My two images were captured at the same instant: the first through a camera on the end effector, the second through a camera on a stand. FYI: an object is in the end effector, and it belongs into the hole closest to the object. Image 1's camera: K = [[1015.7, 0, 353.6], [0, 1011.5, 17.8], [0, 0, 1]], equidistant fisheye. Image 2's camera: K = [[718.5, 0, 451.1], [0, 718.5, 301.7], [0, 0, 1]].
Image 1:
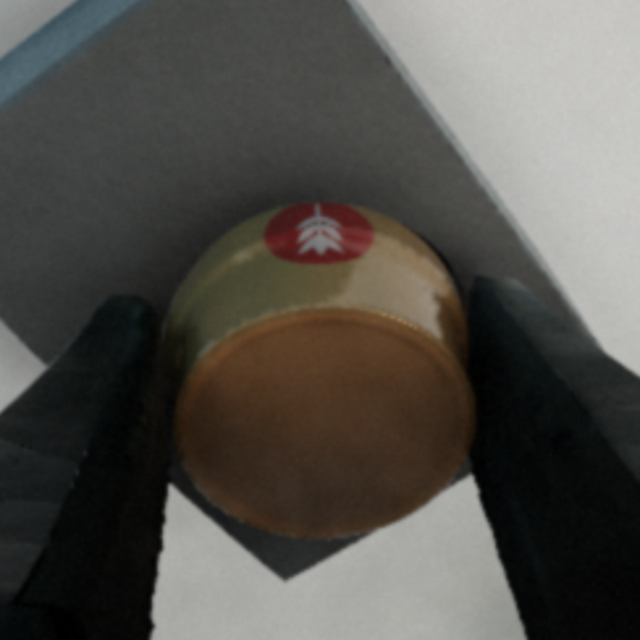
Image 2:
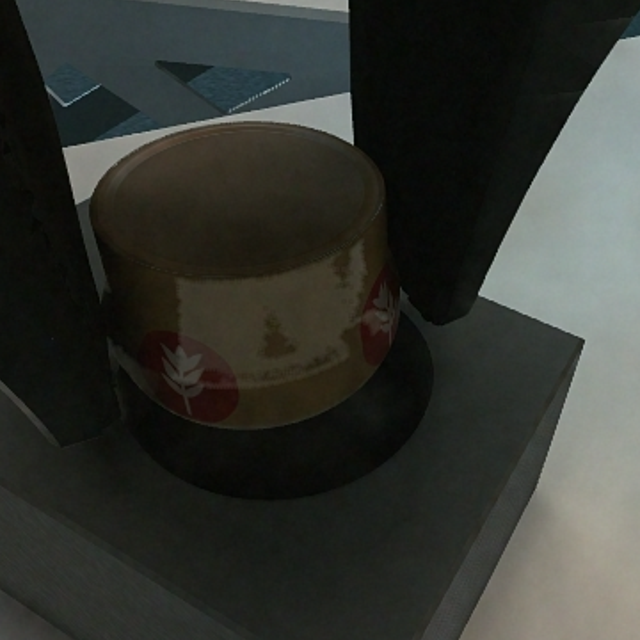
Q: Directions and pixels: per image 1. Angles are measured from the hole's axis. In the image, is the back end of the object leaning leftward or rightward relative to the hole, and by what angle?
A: Leftward, 3°
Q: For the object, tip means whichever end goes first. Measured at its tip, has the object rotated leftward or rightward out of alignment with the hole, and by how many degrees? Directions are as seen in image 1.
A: Rightward, 3°
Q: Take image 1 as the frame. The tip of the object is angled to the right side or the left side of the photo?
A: It is angled to the right side.
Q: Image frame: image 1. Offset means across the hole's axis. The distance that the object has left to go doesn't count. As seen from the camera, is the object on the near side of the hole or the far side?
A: near
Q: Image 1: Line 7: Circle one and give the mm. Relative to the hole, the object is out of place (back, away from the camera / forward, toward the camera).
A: Forward, toward the camera, 5.3 mm
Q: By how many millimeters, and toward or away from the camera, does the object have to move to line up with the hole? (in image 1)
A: 5.3 mm away from the camera.
